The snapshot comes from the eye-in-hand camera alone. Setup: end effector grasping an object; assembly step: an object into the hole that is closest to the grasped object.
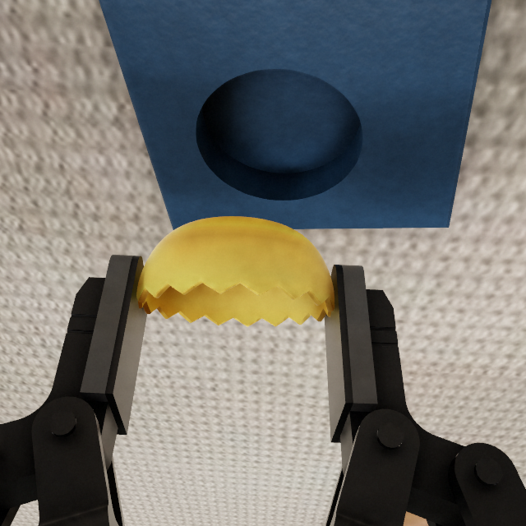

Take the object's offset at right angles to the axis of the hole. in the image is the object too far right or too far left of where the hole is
too far left
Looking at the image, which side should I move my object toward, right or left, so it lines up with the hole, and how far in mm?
Right, 7.6 mm
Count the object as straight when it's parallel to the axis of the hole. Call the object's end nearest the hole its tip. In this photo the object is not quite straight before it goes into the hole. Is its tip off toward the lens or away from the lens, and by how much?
Toward the lens, 24°
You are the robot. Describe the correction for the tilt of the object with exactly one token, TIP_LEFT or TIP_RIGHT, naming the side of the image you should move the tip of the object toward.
TIP_RIGHT
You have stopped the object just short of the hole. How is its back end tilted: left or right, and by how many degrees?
Right, 5°
